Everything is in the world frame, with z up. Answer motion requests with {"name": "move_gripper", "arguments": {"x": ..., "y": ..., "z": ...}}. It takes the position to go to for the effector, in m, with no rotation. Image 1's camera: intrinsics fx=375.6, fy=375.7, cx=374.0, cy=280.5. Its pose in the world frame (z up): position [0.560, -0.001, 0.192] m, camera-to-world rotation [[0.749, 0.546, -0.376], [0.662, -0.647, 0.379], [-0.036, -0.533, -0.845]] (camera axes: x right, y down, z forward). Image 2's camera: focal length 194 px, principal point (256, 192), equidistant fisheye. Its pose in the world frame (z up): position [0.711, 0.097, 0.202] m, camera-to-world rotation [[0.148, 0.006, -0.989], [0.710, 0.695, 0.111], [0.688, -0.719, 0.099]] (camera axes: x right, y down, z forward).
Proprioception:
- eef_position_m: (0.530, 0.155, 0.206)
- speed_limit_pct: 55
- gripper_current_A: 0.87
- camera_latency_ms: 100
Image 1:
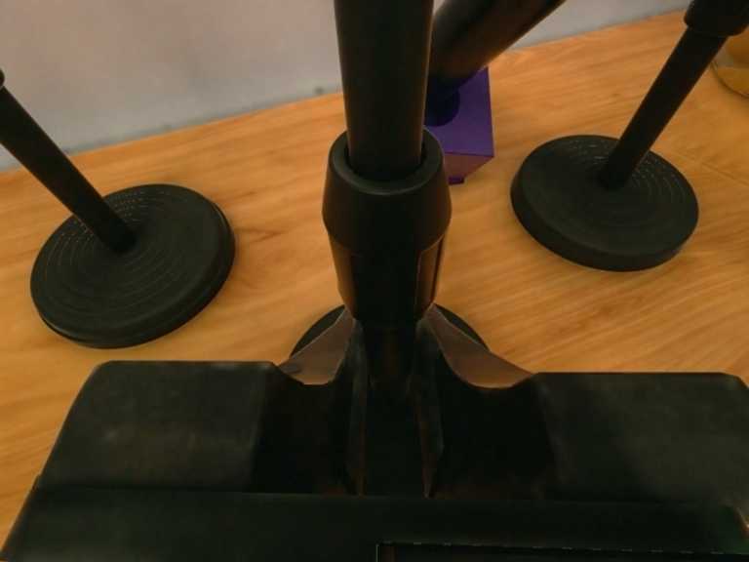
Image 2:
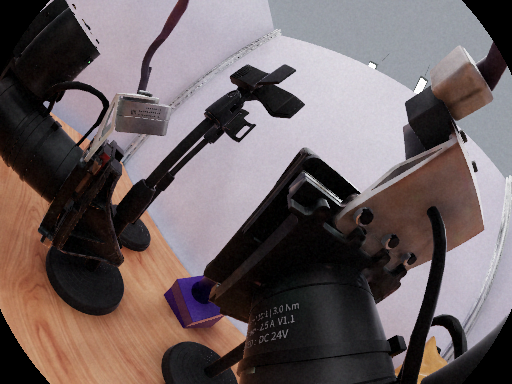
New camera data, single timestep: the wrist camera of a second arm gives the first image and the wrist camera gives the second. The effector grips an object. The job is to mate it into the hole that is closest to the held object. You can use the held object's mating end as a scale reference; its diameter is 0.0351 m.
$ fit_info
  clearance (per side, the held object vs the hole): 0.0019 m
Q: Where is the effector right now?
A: (0.530, 0.155, 0.206)
